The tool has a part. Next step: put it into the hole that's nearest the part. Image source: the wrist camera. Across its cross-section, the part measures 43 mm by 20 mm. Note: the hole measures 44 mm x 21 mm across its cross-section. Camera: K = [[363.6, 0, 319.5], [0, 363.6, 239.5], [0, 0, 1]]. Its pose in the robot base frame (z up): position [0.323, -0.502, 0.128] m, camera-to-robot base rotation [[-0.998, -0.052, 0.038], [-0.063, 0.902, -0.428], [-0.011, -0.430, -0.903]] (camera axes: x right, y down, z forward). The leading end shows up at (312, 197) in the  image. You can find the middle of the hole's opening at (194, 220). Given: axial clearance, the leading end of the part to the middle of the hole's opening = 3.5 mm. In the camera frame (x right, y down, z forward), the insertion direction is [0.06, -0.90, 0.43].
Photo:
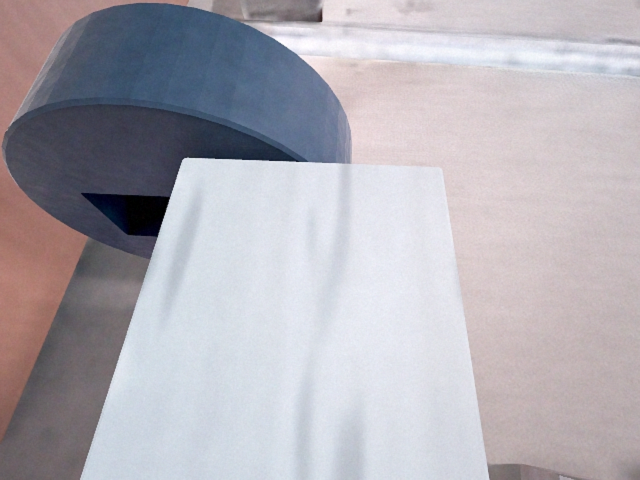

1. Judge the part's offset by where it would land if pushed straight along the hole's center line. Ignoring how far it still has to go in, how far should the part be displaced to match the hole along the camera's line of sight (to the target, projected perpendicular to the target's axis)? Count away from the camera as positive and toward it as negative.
+25.8 mm
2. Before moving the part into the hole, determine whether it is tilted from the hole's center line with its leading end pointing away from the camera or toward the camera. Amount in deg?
Away, 5°
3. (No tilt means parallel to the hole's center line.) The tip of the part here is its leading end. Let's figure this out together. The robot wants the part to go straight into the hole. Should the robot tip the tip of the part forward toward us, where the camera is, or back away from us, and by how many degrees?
Forward toward us, 5 degrees.
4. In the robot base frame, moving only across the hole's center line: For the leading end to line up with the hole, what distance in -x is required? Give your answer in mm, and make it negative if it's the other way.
-29.4
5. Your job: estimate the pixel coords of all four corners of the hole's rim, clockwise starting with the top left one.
(79, 192), (279, 201), (289, 243), (127, 235)
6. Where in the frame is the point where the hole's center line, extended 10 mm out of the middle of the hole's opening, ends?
(185, 258)
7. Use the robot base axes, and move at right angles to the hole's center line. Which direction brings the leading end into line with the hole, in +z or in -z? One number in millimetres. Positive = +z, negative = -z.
-18.5
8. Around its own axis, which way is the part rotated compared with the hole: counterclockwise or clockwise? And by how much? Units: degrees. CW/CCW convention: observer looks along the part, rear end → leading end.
Clockwise, 1°
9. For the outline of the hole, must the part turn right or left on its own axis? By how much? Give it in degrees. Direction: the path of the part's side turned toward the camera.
Left, 1°
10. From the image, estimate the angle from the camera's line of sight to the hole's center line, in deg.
65°
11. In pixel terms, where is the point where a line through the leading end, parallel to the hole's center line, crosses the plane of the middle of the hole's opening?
(313, 182)
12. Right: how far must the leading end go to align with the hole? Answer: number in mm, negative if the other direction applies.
-23.2
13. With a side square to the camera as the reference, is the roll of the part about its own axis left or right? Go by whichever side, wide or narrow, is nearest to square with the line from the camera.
Left
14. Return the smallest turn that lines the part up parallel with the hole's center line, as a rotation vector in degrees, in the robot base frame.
[-5, 0, -1]
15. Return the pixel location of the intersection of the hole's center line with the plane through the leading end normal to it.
(191, 233)
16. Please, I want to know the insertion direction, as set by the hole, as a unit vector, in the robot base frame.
[0.00, -1.00, 0.00]
